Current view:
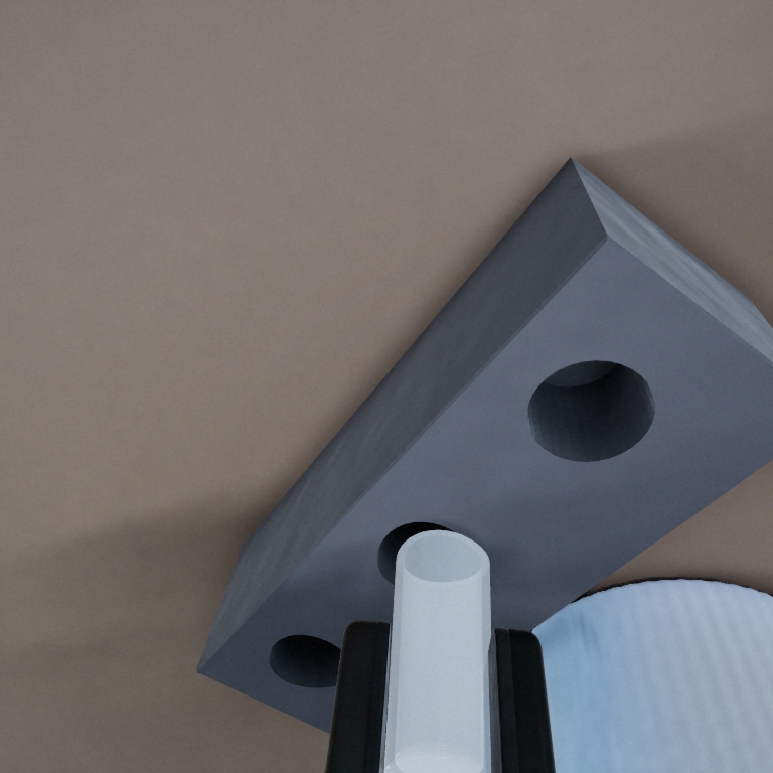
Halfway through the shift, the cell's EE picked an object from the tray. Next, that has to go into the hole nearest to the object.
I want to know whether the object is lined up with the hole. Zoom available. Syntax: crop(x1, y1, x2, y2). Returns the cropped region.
crop(240, 340, 650, 750)
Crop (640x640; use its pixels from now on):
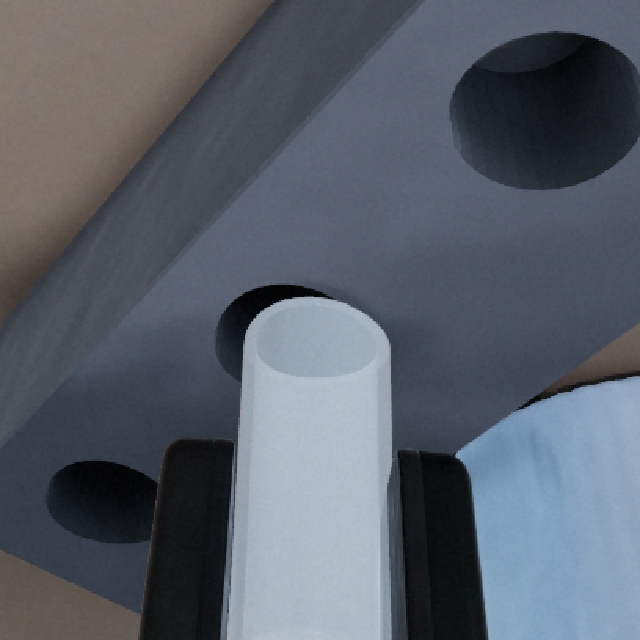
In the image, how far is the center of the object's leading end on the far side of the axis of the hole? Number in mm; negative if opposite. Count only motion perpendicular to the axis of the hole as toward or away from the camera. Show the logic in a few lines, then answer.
Leading end at (315, 342), hole at (290, 343)
Gap along the axis ≈ 2.0 mm
Pushed straight in, it lands at (315, 329)
Its miss has a component of 16.0 px toward the camera
Scale that way ≈ 6.29 px/mm
Offset = 16.0 / 6.29 = 2.5 mm
Answer: -2.5
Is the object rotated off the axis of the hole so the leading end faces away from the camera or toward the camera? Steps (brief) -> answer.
If it were straight, the object would be seen about 48° from end-on
It's seen about 55° from end-on
Its back end leans 55 - 48 = 7° away from the camera, so its leading end points toward the camera
Answer: Toward
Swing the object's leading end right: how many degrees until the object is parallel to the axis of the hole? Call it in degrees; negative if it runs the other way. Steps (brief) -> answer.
Leading end at (315, 342)
30 mm back along its center line: (309, 633)
If it were straight, that would be at (303, 613)
The difference has a component of 7.7 px right
At about 11.72 px/mm, that's 7.7 / 11.72 = 0.7 mm
Its back end leans asin(0.7 / 30) = 1° that way, so its leading end points left
Answer: 1
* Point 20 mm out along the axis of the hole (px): (280, 502)
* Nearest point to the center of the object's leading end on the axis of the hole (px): (289, 357)
